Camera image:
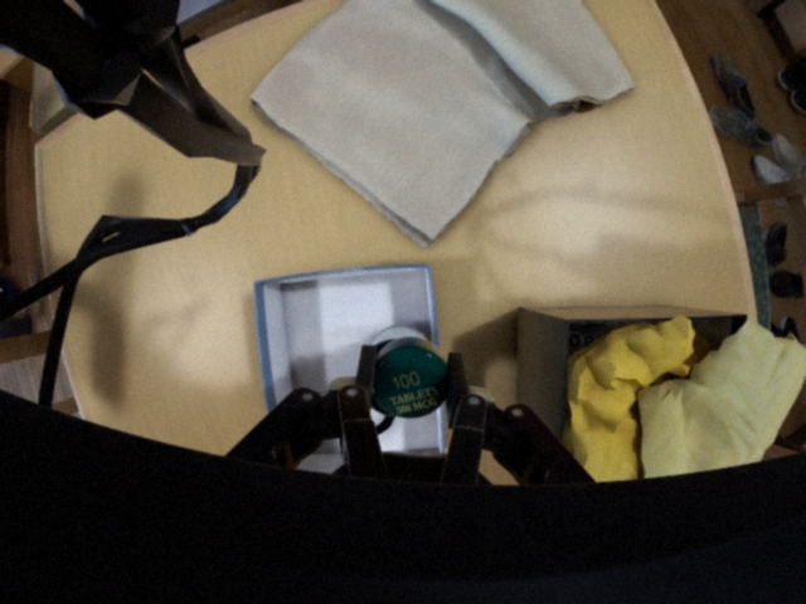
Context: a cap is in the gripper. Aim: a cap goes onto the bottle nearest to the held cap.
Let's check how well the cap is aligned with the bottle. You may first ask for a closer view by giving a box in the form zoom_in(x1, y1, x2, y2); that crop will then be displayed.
zoom_in(330, 290, 490, 450)
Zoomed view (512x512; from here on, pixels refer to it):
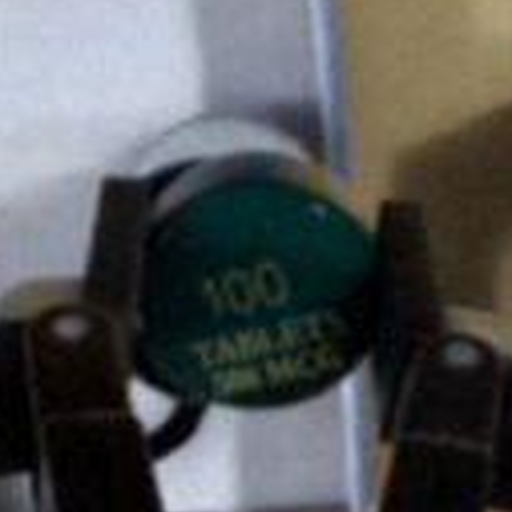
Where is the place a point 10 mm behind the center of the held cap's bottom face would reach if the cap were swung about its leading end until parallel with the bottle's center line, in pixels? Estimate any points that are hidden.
(257, 274)
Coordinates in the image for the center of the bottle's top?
(209, 320)
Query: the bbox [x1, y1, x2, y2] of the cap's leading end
[138, 148, 376, 364]
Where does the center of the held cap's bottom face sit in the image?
(257, 260)
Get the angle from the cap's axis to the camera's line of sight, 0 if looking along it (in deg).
23.1
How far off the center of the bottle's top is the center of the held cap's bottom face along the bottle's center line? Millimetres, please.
Can't tell exactly from this far: roughly 0 to 18 mm. A closer look would help.
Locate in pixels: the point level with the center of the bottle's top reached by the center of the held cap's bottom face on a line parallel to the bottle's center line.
(257, 248)
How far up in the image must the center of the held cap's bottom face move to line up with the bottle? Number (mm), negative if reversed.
-13.2
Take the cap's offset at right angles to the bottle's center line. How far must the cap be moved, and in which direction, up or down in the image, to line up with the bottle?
13.2 mm down
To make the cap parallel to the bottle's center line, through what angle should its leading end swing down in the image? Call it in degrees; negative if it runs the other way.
10.1
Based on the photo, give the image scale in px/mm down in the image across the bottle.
5.4
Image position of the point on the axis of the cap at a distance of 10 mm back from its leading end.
(257, 284)
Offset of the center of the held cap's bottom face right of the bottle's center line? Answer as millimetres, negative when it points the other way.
8.4
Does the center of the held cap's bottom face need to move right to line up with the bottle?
No
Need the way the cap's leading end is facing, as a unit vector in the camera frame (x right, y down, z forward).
[0.01, -0.23, 0.97]
